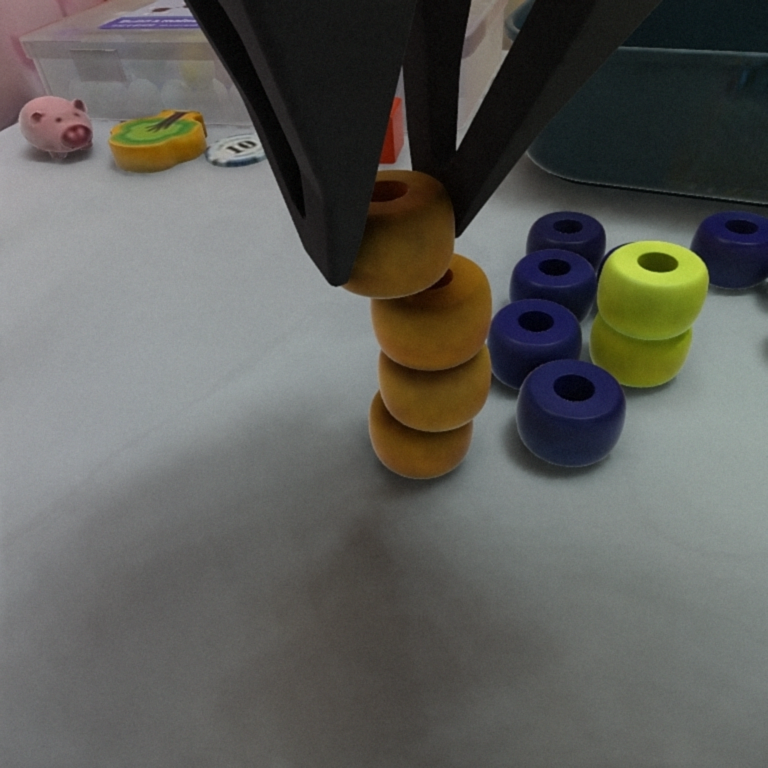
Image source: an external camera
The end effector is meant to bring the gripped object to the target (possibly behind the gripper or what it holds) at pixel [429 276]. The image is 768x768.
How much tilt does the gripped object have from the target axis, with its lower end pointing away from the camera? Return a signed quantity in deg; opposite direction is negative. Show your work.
If it were straight, the gripped object would be seen about 58° from end-on
It's seen about 61° from end-on
Its rear end leans 61 - 58 = 3° away from the camera, so its lower end points towards the camera
Answer: -3
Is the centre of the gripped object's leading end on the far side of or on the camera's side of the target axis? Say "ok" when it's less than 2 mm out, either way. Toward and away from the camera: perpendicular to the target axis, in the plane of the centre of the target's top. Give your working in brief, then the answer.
Lower end at (390, 271), target at (429, 276)
Gap along the axis ≈ 3.7 mm
Pushed straight on, it lands at (391, 285)
Its miss has a component of 6.7 px towards the camera
Scale that way ≈ 2.44 px/mm
Offset = 6.7 / 2.44 = 2.7 mm
Answer: Camera's side
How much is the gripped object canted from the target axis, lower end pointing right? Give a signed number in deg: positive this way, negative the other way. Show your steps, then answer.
Lower end at (390, 271)
10 mm back along its center line: (386, 229)
If it were straight, that would be at (387, 230)
The difference has a component of 1.0 px left
At about 4.74 px/mm, that's 1.0 / 4.74 = 0.2 mm
Its rear end leans asin(0.2 / 10) = 1° that way, so its lower end points right
Answer: 1
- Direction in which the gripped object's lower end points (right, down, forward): [0.10, 0.77, 0.63]
